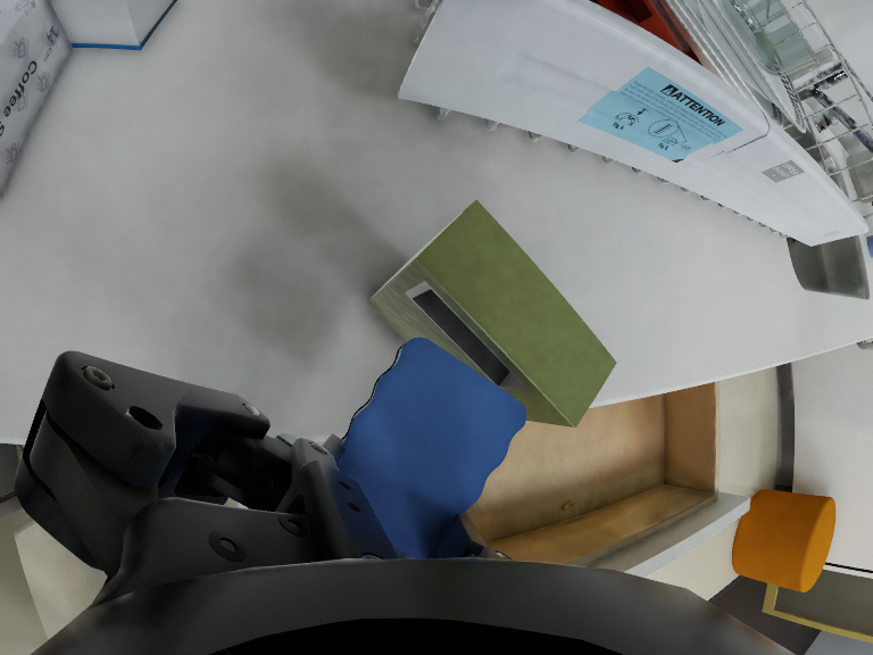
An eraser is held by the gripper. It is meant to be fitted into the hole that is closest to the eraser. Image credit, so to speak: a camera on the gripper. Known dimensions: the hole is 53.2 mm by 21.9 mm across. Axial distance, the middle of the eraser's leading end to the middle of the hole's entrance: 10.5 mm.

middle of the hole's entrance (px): [467, 341]
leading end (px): [469, 371]
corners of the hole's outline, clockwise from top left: [411, 298], [429, 287], [524, 386], [497, 386]
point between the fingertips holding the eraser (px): [385, 497]
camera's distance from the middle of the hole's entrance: 16.3 cm
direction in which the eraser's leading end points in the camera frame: [0.54, -0.81, 0.20]
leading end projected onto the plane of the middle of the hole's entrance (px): [486, 350]
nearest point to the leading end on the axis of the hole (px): [450, 361]
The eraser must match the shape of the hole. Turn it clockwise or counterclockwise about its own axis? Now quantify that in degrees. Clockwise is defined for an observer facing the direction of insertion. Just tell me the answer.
9 degrees clockwise
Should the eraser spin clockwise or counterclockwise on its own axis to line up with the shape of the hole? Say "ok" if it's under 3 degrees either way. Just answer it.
clockwise
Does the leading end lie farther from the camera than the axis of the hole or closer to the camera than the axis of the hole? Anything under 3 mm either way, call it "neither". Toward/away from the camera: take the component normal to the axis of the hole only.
closer
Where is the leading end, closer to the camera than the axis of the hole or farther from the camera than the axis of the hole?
closer
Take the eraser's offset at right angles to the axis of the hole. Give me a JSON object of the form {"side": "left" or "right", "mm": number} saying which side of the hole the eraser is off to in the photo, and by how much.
{"side": "right", "mm": 7.9}
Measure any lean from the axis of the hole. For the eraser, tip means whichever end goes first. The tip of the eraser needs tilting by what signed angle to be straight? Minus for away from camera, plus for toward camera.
-8°
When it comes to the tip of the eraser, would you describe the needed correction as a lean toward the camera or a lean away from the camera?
Away
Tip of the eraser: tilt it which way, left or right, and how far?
7° to the right
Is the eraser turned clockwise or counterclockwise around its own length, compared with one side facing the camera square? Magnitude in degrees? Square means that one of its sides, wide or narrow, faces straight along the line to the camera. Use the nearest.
10 degrees clockwise
